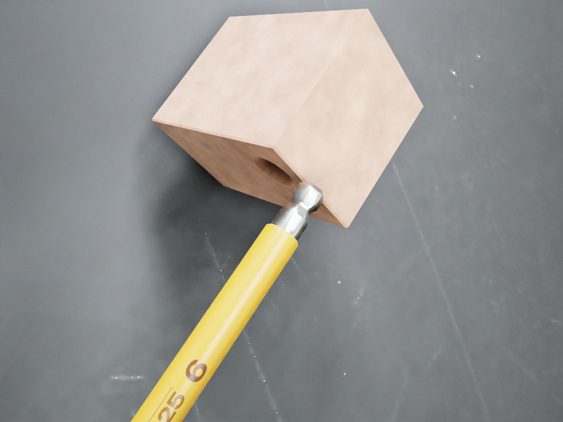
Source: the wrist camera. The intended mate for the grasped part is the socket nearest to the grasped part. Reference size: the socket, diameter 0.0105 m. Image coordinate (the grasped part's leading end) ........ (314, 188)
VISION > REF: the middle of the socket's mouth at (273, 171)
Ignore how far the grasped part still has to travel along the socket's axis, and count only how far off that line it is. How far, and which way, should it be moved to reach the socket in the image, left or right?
9.0 mm left
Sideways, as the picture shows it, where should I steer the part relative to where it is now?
Further left
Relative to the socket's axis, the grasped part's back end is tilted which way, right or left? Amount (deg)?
1° left
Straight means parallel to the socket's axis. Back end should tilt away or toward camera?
away
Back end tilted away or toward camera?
toward
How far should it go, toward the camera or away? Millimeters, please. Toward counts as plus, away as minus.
-9.0 mm
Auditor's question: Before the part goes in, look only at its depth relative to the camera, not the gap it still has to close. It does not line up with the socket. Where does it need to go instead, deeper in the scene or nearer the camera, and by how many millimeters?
Deeper in the scene, 9.0 mm
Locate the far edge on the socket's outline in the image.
(271, 177)
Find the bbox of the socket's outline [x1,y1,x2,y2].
[253, 157, 293, 185]
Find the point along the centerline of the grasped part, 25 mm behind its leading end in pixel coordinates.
(244, 289)
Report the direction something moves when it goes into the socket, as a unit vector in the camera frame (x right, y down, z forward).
[0.54, -0.81, 0.22]
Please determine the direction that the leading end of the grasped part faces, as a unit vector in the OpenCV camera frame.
[0.55, -0.80, 0.25]
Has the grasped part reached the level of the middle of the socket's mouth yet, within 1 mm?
Yes
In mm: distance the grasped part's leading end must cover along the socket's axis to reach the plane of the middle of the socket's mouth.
0.7 mm
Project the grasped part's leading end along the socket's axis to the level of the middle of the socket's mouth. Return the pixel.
(315, 185)
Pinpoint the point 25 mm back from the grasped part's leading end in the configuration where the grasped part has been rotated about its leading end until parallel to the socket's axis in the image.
(246, 291)
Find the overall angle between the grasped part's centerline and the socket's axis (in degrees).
2
